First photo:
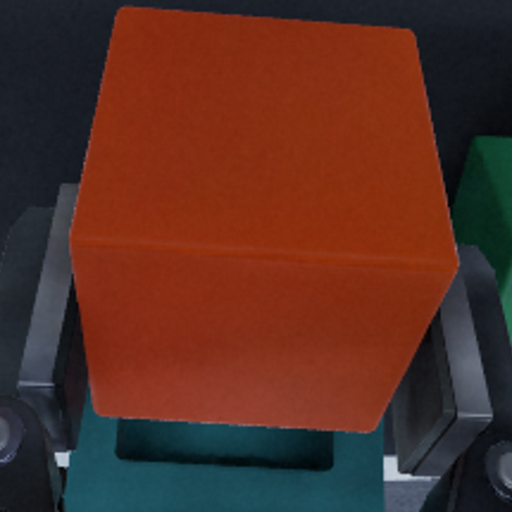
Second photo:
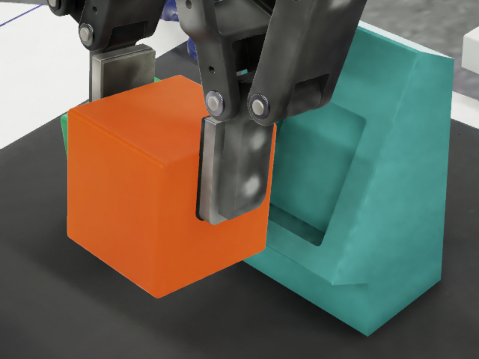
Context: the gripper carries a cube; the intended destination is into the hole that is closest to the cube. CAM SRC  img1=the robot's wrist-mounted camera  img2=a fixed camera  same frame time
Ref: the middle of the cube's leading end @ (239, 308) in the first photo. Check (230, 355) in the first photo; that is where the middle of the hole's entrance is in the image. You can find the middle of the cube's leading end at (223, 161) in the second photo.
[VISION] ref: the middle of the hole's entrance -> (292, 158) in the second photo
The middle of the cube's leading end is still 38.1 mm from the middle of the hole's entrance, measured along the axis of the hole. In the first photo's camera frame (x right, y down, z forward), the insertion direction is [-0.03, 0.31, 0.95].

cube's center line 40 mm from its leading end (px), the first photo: (260, 164)
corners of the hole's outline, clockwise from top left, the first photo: (134, 247), (335, 259), (333, 472), (114, 459)
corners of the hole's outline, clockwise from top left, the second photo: (266, 71), (367, 119), (319, 248), (224, 193)
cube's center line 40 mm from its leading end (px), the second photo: (134, 194)
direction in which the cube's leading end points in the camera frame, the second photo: [0.72, -0.29, 0.63]
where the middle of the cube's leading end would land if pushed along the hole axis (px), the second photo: (289, 165)
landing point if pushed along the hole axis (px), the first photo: (231, 342)
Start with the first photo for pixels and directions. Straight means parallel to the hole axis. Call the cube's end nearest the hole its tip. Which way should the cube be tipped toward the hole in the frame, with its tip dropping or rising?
rising
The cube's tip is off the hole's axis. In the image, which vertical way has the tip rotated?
Down
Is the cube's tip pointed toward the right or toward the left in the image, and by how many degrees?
Toward the left, 2°
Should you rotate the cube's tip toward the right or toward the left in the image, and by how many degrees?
Toward the right, 2°
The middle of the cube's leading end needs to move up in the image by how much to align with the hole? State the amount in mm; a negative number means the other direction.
-3.1
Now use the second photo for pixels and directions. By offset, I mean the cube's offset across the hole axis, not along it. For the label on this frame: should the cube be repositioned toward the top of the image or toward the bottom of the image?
Top
